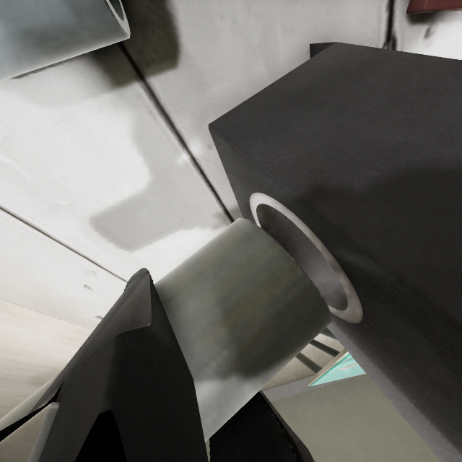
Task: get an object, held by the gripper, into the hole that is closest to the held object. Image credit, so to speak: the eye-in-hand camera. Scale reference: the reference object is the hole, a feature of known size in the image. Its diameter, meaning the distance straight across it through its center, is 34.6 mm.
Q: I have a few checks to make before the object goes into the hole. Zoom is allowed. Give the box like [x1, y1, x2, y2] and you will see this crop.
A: [150, 130, 410, 390]
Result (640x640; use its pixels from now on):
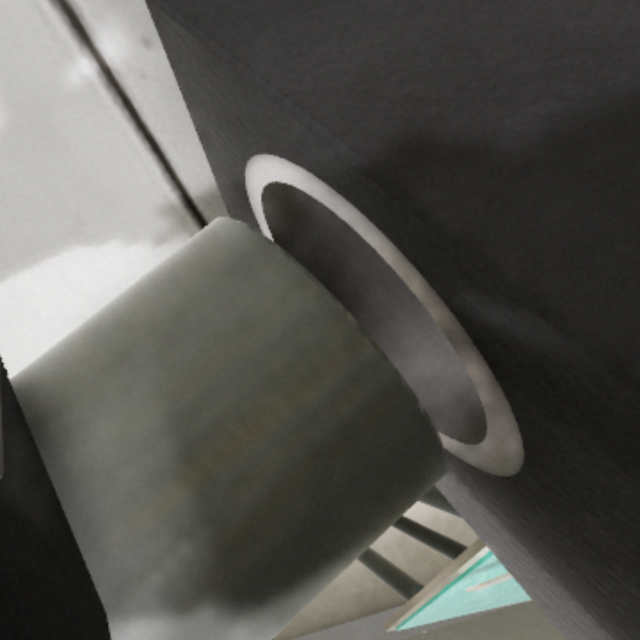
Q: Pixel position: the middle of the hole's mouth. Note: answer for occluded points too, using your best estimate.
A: (353, 308)
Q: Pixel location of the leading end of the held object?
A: (314, 338)
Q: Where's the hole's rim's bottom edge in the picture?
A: (464, 443)
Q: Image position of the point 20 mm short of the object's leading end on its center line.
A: (171, 460)
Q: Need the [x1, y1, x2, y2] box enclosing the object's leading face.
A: [216, 214, 451, 473]
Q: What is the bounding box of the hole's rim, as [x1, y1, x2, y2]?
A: [261, 181, 486, 444]
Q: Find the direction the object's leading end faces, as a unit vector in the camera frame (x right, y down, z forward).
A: [0.78, -0.61, 0.13]
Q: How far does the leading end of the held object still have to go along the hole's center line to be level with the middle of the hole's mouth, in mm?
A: 5.9 mm
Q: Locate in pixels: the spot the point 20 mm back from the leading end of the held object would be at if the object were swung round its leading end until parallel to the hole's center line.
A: (165, 448)
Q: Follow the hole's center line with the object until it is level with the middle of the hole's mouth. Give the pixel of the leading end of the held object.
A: (357, 306)
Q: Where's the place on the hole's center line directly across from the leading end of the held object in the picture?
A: (312, 339)
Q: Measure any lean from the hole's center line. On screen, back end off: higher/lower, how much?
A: Lower, 4°
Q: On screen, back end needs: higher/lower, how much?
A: Higher, 4°
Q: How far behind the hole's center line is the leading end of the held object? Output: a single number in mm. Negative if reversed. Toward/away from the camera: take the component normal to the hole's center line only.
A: -1.7
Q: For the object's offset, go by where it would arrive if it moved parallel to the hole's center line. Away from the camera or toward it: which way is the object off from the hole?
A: toward
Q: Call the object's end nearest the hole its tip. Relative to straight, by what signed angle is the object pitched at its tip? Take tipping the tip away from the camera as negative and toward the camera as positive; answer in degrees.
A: -2°
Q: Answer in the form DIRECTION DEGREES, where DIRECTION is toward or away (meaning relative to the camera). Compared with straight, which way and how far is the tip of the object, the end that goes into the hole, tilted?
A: away 2
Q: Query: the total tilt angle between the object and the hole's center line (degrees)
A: 4
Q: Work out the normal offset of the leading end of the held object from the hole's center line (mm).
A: 1.7
